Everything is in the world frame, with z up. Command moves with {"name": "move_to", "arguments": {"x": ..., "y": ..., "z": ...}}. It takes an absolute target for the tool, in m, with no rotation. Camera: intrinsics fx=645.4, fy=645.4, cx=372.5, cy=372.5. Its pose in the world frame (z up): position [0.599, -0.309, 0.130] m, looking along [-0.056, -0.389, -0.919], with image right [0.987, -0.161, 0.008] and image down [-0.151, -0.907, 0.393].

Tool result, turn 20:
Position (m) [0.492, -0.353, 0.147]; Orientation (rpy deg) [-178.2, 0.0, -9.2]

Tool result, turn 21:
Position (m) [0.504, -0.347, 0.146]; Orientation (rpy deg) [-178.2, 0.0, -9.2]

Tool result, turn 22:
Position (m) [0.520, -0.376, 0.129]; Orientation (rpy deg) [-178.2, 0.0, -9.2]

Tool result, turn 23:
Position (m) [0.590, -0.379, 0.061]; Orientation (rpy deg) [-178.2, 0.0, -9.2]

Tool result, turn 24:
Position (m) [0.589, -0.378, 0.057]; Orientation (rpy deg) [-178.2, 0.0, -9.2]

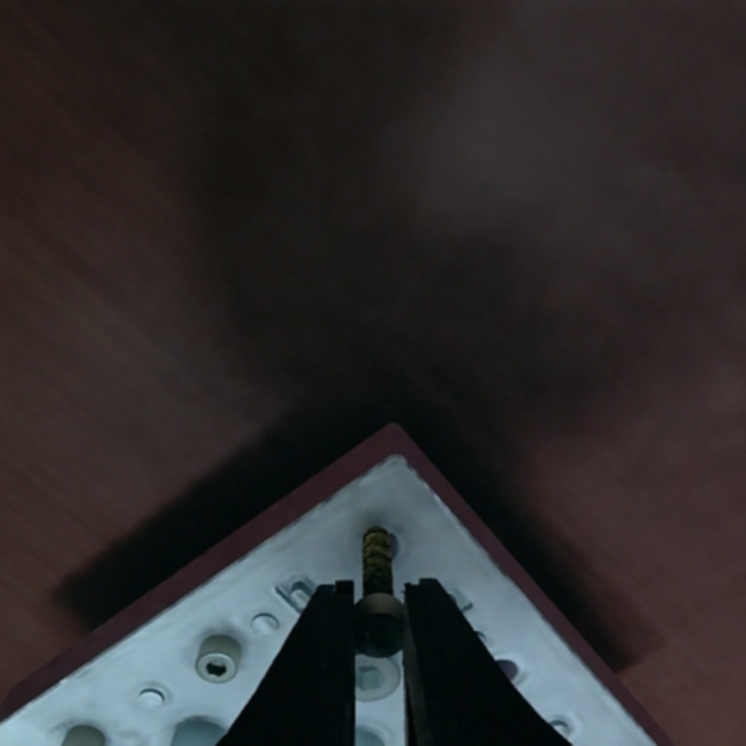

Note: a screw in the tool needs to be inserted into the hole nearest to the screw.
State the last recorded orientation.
[-178.2, 0.0, -9.2]
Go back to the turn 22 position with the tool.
{"name": "move_to", "arguments": {"x": 0.520, "y": -0.376, "z": 0.129}}
